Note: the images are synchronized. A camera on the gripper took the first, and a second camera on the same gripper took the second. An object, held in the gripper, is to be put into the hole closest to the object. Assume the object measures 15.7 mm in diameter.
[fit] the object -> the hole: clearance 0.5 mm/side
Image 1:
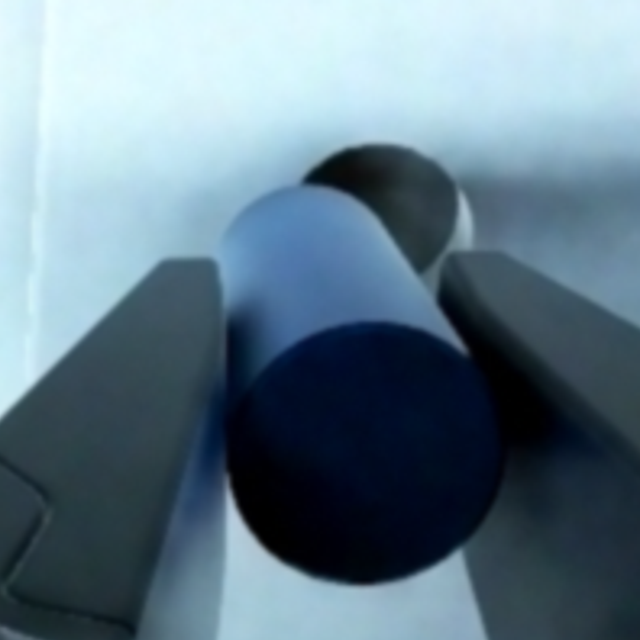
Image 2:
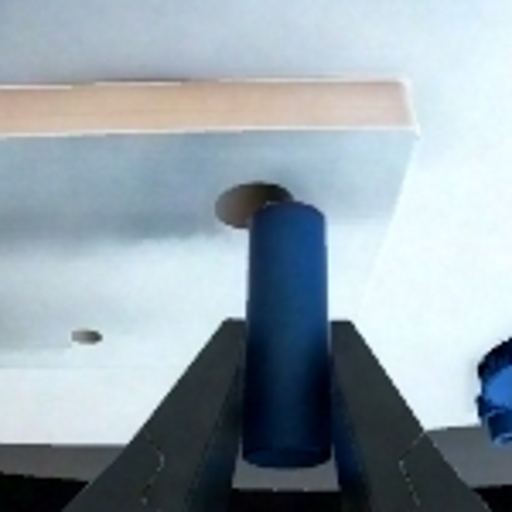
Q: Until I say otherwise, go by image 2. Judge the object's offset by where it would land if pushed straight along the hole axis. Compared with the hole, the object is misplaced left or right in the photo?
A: Right
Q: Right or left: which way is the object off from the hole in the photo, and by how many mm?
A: Right, 6.5 mm
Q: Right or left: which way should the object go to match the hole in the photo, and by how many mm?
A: Left, 6.5 mm
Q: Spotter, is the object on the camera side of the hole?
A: Yes
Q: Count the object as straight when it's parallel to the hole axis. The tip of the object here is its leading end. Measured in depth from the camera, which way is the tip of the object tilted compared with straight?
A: Toward the camera
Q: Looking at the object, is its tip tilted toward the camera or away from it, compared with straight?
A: toward
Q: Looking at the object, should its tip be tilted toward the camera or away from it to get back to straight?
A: away
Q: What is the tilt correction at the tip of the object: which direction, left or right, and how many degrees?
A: Left, 5°
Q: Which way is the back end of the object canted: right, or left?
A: It's canted left.
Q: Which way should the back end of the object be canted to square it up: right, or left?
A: It should be canted right.
